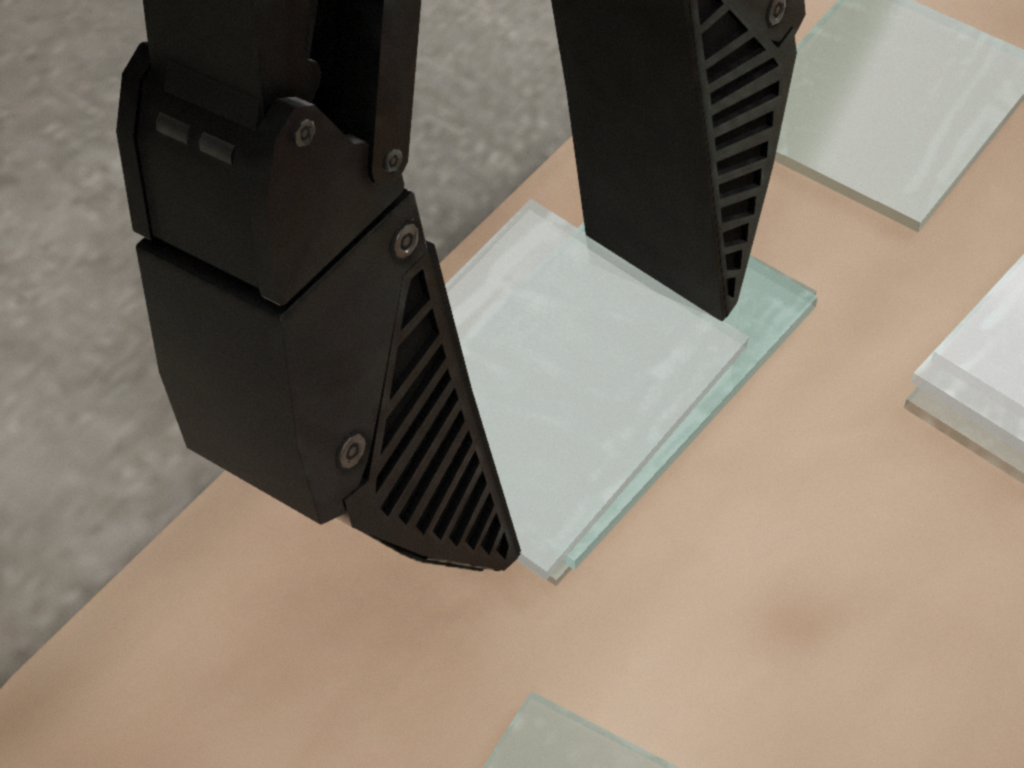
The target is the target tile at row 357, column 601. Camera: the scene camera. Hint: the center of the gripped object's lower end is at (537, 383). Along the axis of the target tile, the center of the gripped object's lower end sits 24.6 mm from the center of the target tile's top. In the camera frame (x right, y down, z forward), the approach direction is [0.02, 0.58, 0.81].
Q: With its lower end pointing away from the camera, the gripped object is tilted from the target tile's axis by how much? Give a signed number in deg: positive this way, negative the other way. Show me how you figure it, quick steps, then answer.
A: If it were straight, the gripped object would be seen about 36° from end-on
It's seen about 33° from end-on
Its rear end leans 36 - 33 = 3° toward the camera, so its lower end points away from the camera
Final answer: 3
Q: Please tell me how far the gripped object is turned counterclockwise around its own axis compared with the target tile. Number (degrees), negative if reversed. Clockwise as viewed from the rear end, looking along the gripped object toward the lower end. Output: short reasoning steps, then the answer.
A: Across its lower end, its midline runs from (429, 311) to (650, 459)
Matched to the target tile, that would run from (431, 309) to (647, 462)
So it's rolled about 2° counterclockwise
Final answer: 2
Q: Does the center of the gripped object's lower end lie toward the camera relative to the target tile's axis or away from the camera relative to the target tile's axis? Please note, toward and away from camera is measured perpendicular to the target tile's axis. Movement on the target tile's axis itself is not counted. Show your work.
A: Lower end at (537, 383), target tile at (601, 357)
Gap along the axis ≈ 24.6 mm
Pushed straight on, it lands at (538, 468)
Its miss has a component of 111.4 px toward the camera
Scale that way ≈ 4.71 px/mm
Offset = 111.4 / 4.71 = 23.7 mm
Final answer: Toward
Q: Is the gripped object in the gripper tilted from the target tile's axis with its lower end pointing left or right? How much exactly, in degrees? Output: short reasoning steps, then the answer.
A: Lower end at (537, 383)
10 mm back along its center line: (541, 348)
If it were straight, that would be at (536, 346)
The difference has a component of 4.3 px right
At about 6.45 px/mm, that's 4.3 / 6.45 = 0.7 mm
Its rear end leans asin(0.7 / 10) = 4° that way, so its lower end points left
Final answer: Left, 4 degrees
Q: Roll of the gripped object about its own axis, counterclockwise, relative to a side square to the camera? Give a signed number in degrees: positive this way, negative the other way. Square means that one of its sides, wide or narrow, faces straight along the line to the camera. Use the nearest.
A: -32
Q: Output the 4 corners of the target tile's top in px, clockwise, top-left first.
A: (371, 422), (623, 180), (820, 295), (575, 563)
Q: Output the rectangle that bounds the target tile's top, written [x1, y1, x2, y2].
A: [371, 180, 820, 563]
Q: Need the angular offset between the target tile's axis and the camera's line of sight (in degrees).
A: 37 degrees
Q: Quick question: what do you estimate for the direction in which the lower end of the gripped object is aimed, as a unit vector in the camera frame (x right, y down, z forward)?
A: [-0.05, 0.55, 0.84]
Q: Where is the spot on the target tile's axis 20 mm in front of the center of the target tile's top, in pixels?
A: (603, 287)
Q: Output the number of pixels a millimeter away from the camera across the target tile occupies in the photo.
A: 4.5
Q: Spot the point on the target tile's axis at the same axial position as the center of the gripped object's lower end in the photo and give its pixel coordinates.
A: (604, 269)
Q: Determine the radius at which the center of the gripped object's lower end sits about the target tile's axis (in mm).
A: 25.9 mm
